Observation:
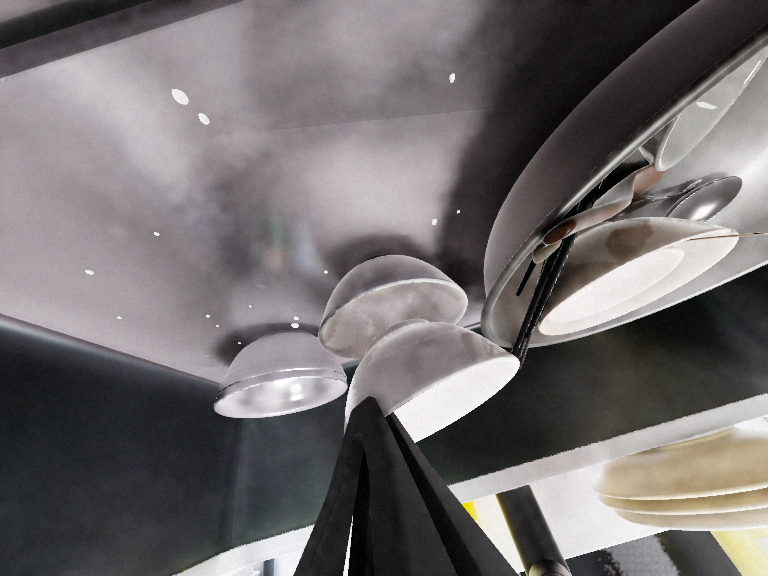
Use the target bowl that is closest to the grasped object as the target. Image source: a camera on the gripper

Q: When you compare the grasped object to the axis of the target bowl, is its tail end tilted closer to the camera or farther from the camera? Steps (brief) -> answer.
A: If it were straight, the grasped object would be seen about 68° from end-on
It's seen about 64° from end-on
Its tail end leans 68 - 64 = 4° closer to the camera, so its leading end points farther from the camera
So: Closer
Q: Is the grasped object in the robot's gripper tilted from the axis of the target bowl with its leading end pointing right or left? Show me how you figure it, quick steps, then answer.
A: Leading end at (398, 342)
50 mm back along its center line: (433, 409)
If it were straight, that would be at (420, 416)
The difference has a component of 15.0 px right
At about 1.64 px/mm, that's 15.0 / 1.64 = 9.1 mm
Its tail end leans asin(9.1 / 50) = 10° that way, so its leading end points left
So: Left
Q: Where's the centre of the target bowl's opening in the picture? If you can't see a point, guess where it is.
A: (395, 327)
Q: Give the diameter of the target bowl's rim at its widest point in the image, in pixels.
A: 147
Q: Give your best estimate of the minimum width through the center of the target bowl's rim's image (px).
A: 65
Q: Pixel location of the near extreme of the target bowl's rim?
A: (384, 288)
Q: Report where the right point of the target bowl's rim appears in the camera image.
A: (464, 307)
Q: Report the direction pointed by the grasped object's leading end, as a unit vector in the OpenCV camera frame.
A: [-0.39, -0.67, 0.63]
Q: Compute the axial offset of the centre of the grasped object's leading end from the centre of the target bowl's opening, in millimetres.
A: 11.8
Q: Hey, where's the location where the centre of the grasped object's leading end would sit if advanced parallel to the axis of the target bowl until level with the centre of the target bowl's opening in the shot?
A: (394, 328)
